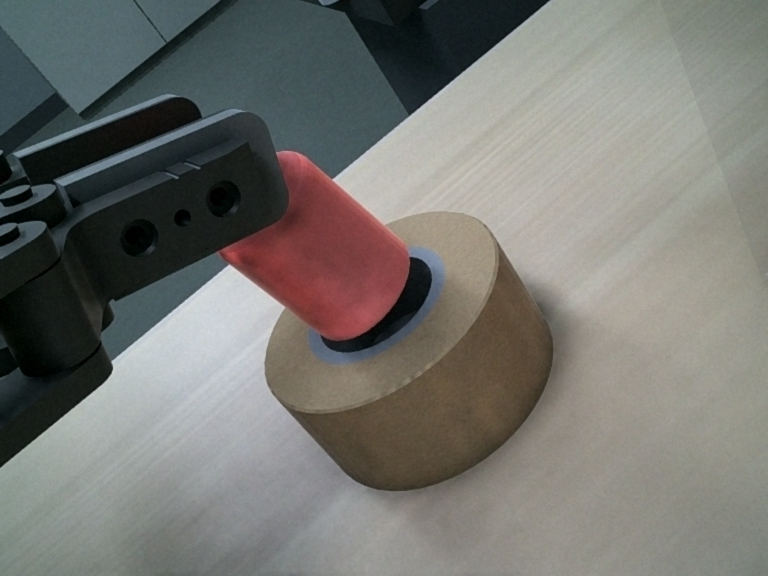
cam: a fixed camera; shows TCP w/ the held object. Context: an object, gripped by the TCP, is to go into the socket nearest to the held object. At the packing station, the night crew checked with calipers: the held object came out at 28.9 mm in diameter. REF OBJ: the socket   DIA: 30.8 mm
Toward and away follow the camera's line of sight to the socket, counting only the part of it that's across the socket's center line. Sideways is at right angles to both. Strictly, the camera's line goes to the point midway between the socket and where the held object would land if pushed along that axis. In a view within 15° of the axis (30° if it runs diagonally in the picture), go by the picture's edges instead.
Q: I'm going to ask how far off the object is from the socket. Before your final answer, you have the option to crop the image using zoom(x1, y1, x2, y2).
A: zoom(240, 160, 510, 430)
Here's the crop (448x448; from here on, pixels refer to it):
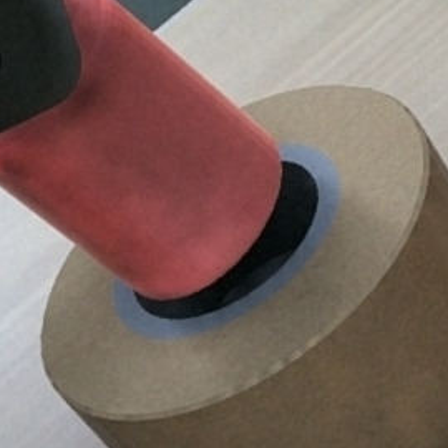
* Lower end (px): (203, 212)
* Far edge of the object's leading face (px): (168, 169)
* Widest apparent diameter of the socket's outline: 215 px
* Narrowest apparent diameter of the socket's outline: 115 px
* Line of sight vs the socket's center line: 58 deg
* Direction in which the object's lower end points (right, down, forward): [0.63, 0.52, 0.58]
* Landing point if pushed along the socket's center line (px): (223, 239)

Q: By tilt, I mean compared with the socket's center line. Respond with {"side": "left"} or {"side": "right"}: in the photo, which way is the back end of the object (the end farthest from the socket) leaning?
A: {"side": "left"}

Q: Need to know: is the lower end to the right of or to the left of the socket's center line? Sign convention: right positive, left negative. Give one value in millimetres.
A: -0.2

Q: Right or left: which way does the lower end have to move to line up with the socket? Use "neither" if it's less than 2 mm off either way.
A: neither

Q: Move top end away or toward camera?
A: away

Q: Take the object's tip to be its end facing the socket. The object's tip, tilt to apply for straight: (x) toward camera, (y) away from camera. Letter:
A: x
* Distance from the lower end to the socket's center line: 0.5 mm
